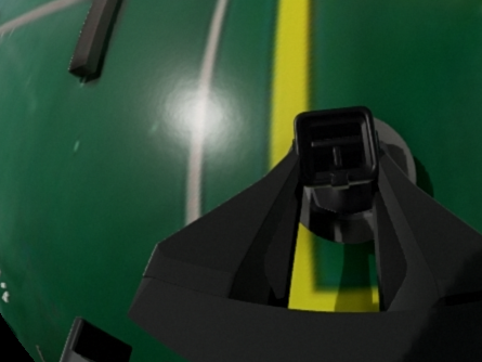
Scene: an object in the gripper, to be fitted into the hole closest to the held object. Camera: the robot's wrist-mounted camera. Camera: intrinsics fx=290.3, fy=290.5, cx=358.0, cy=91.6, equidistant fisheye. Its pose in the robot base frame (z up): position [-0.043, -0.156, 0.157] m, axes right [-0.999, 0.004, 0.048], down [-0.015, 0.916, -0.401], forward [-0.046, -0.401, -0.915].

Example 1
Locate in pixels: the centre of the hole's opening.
(349, 176)

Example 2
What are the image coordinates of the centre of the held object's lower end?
(337, 156)

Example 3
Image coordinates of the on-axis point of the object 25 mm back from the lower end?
(335, 143)

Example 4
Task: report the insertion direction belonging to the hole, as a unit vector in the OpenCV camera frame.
[-0.05, 0.40, 0.91]

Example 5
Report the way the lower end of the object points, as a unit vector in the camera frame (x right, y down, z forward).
[-0.03, 0.40, 0.92]

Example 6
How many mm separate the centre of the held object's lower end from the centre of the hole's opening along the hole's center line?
Hard to tell when looking along the axis: about 0 to 12 mm. A look from the side would help.

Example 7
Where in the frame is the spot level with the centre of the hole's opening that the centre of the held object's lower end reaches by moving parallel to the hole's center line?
(338, 159)

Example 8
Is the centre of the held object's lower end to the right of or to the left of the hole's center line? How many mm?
Left, 5.3 mm

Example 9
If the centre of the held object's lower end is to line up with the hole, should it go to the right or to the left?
Right

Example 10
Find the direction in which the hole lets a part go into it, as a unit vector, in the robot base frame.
[0.00, 0.00, -1.00]

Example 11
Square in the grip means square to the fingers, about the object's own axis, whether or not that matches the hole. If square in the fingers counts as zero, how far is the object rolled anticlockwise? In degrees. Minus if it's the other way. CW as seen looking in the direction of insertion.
9

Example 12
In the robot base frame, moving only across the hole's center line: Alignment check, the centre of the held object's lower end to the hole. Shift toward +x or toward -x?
-x

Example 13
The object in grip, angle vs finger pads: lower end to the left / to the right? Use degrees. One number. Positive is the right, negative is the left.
3

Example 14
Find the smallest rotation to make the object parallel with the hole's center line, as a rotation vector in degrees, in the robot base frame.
[0, -1, 0]

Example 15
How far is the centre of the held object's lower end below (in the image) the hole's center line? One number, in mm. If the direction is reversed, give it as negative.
-7.9

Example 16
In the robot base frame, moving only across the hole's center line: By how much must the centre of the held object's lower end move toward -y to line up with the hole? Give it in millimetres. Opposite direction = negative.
-7.9

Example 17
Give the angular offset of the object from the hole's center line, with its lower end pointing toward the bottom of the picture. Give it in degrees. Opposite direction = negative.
0

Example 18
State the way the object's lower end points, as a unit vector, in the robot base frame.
[-0.02, 0.00, -1.00]
